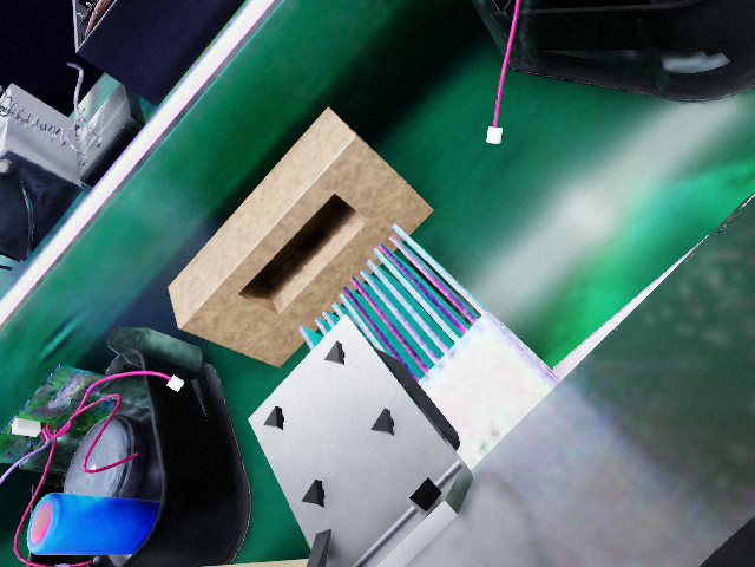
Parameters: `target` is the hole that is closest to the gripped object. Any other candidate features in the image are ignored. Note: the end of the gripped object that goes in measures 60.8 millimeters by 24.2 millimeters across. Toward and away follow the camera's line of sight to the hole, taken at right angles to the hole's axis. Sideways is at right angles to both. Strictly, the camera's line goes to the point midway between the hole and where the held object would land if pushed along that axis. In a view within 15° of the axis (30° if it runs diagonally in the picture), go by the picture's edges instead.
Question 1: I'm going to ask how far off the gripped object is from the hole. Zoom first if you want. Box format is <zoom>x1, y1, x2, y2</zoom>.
<zoom>200, 90, 580, 470</zoom>
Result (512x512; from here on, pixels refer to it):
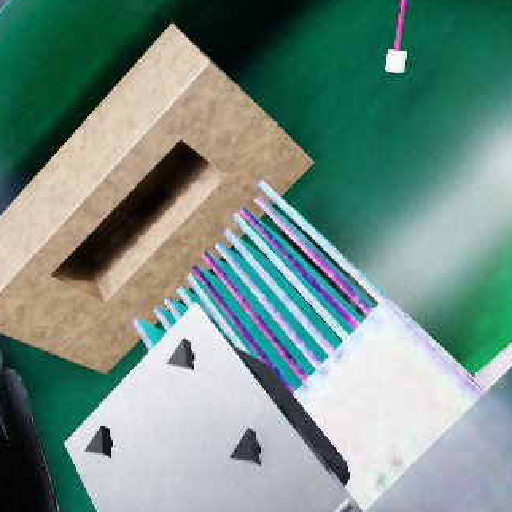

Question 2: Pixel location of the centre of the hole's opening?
(139, 225)

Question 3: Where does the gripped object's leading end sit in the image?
(216, 265)

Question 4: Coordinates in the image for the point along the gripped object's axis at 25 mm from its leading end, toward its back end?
(254, 312)

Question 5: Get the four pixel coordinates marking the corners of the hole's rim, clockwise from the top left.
(178, 137), (227, 176), (105, 302), (50, 275)

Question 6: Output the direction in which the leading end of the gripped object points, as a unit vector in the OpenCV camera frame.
[-0.47, -0.56, 0.68]

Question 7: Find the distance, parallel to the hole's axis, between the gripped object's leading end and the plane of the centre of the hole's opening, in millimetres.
22 mm

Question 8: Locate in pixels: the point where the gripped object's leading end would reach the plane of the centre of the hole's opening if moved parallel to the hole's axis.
(191, 227)

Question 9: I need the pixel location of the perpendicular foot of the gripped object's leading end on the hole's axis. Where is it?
(162, 265)

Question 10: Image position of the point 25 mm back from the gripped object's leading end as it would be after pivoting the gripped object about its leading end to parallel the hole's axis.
(249, 315)

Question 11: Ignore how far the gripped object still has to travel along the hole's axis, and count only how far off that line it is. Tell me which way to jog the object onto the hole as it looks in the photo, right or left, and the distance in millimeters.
Left, 15 millimeters

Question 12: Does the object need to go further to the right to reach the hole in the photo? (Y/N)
N

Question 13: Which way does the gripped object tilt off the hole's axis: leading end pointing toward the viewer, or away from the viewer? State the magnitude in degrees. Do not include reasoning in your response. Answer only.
1° away

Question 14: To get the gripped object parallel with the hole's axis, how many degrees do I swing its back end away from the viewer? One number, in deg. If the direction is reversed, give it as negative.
1

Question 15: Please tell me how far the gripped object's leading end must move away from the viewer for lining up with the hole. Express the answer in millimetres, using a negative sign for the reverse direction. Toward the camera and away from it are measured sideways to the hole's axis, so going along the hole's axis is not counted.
-13

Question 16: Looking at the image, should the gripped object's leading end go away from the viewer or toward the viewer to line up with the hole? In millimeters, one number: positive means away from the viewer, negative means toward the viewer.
-13

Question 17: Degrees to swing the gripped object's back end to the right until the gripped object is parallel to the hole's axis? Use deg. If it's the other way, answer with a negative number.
-4

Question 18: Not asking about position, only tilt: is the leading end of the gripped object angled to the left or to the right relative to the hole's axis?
Left

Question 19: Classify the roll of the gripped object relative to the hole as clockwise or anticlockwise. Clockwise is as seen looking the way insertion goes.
Clockwise
